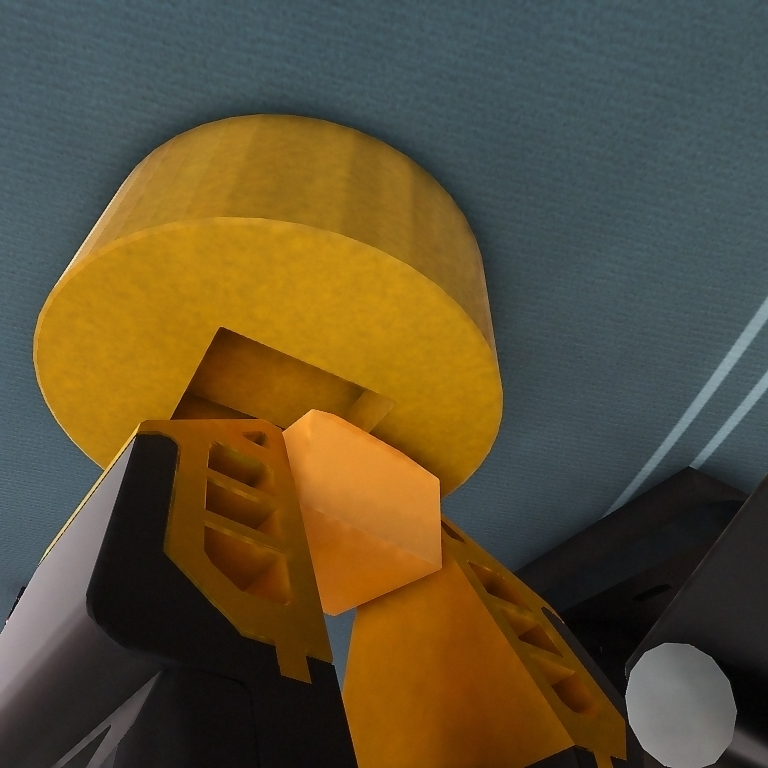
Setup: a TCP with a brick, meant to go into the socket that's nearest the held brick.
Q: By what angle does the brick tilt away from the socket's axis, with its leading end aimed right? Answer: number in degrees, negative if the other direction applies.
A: 1
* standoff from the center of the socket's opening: 4.2 mm

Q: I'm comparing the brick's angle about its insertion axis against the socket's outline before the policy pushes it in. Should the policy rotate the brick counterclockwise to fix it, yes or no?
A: Yes.

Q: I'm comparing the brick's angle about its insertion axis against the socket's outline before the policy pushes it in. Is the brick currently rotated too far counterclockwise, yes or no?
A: No.
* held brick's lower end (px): (331, 460)

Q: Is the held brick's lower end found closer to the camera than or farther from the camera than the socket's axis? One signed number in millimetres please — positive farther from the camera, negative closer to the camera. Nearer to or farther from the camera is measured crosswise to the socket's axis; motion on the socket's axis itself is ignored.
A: 5.7

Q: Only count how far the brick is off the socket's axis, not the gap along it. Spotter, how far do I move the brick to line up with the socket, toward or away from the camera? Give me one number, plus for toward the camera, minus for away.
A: +5.7 mm
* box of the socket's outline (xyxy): [160, 325, 398, 490]
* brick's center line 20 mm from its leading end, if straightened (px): (322, 546)
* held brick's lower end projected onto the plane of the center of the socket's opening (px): (333, 445)
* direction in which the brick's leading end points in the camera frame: [0.04, -0.74, 0.68]
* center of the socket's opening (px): (274, 420)

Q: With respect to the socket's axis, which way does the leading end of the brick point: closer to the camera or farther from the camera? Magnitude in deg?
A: closer, 1 deg

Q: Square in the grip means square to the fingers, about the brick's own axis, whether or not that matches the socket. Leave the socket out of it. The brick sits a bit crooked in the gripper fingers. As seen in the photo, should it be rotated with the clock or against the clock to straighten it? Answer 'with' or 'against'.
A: against

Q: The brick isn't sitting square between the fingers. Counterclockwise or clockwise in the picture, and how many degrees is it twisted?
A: Clockwise, 3°
